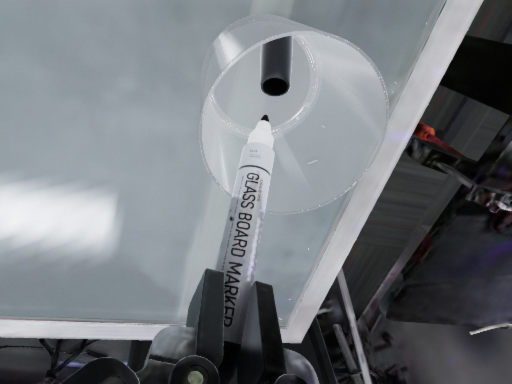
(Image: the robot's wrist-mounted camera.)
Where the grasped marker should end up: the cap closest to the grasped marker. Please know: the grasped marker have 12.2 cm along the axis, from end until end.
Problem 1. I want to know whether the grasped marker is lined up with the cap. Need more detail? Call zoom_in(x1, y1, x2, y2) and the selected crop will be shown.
zoom_in(210, 50, 340, 180)
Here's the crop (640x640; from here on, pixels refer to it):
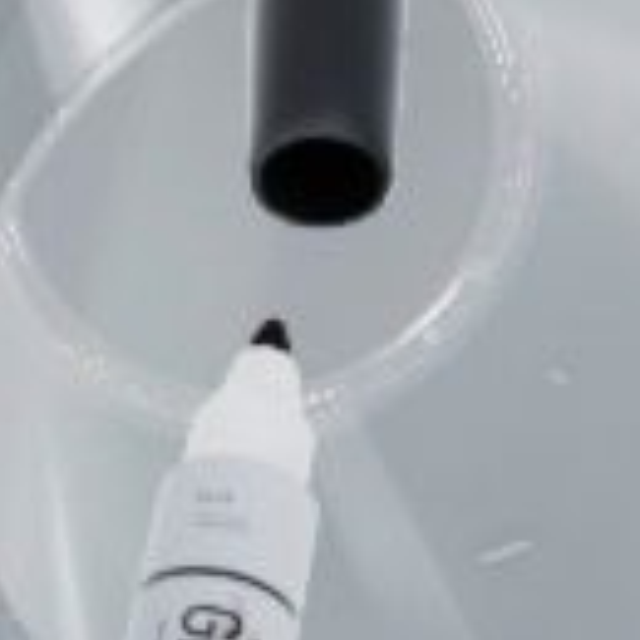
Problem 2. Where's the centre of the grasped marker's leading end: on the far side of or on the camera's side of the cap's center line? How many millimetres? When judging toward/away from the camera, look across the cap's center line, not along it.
2.5 mm to the far side
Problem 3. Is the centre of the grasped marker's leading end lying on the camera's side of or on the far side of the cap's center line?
Far side
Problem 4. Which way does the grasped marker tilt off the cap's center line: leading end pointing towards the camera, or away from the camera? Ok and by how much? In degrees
7° away
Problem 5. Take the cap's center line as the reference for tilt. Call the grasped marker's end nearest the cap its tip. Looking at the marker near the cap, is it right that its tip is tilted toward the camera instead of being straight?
No
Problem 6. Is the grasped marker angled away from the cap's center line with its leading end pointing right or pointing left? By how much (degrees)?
6° right
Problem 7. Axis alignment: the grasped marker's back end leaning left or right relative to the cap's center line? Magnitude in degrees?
6° left
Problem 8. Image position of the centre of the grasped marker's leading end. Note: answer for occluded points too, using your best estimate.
(275, 321)
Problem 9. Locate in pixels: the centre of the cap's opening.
(320, 181)
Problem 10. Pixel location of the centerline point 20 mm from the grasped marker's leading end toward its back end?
(245, 471)
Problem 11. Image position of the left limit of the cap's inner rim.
(258, 179)
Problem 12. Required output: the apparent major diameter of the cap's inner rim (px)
124
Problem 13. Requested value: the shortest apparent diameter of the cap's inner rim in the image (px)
85
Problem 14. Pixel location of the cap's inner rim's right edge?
(382, 183)
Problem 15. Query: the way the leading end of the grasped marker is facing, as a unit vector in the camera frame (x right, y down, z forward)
[0.16, -0.86, 0.49]
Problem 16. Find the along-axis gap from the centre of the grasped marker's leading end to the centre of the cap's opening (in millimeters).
16.7
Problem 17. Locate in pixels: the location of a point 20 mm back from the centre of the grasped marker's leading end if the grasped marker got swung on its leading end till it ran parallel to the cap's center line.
(266, 486)
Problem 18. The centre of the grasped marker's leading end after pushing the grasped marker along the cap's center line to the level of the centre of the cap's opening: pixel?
(281, 195)
